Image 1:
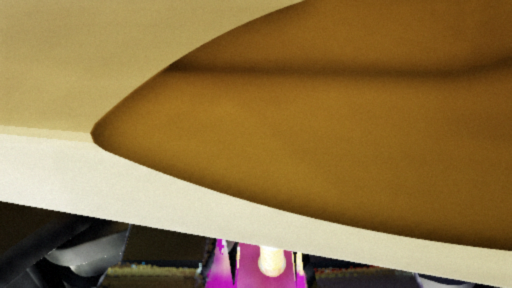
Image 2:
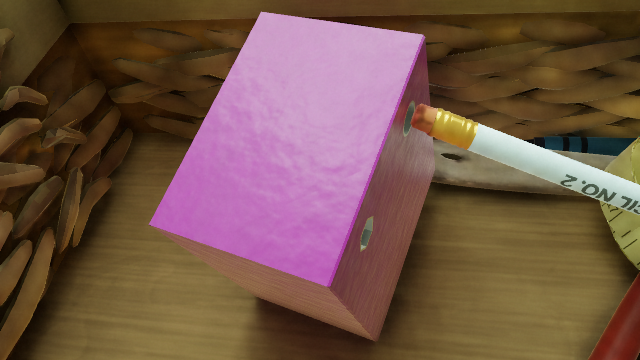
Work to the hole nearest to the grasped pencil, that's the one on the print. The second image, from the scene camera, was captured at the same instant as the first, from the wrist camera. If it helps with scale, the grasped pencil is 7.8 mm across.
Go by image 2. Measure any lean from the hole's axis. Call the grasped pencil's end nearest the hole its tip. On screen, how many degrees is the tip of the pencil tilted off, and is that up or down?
9°, up
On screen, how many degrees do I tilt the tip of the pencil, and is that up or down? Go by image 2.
9°, down
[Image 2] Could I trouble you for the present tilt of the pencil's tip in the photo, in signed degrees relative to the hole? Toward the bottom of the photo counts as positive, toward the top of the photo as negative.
-9°
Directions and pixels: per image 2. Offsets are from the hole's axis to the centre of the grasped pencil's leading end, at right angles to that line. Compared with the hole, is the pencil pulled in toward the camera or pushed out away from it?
Pulled in
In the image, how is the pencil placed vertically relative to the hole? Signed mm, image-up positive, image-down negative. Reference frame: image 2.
+1.4 mm
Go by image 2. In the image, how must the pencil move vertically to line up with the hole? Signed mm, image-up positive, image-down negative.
-1.4 mm
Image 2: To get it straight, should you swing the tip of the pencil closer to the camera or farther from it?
farther
